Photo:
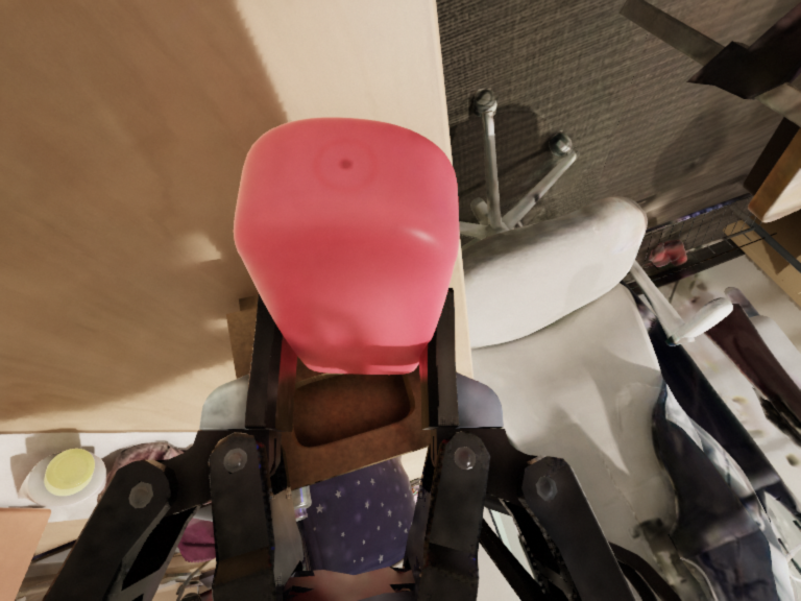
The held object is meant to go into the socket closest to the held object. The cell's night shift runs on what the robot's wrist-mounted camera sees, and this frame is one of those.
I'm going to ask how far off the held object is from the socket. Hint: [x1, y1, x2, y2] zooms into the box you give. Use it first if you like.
[120, 100, 600, 580]
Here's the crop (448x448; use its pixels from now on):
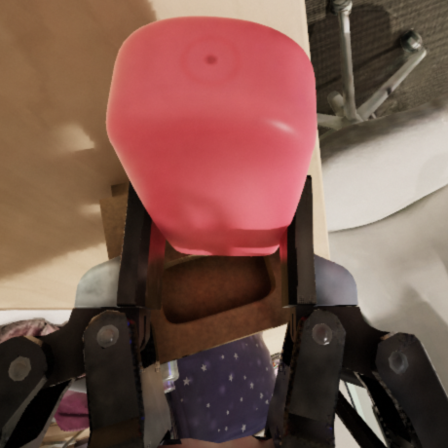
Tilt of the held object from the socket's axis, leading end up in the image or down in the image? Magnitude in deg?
up, 1 deg
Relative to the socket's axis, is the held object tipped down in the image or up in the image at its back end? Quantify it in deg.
down, 1 deg
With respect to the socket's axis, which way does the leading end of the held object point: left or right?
right
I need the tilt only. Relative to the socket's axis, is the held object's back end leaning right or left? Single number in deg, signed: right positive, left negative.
-3
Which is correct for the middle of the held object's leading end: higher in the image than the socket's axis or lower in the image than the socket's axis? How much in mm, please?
higher, 19.5 mm
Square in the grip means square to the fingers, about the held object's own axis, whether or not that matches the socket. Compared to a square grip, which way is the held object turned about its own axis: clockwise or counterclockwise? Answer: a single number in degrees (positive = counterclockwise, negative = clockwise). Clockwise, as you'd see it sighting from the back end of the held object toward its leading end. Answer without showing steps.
-1
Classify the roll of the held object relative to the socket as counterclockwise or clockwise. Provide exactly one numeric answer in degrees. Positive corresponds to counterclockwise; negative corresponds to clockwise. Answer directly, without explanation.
-17
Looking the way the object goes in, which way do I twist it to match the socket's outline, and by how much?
Counterclockwise, 17°
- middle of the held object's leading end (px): (226, 229)
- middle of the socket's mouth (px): (215, 280)
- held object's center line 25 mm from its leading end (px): (224, 213)
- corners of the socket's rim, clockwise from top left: (150, 265), (262, 236), (279, 294), (163, 330)
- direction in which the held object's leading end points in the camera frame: [-0.07, 0.33, 0.94]
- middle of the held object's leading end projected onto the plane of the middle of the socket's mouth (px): (226, 231)
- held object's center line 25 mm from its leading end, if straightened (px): (229, 212)
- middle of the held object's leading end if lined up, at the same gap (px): (216, 279)
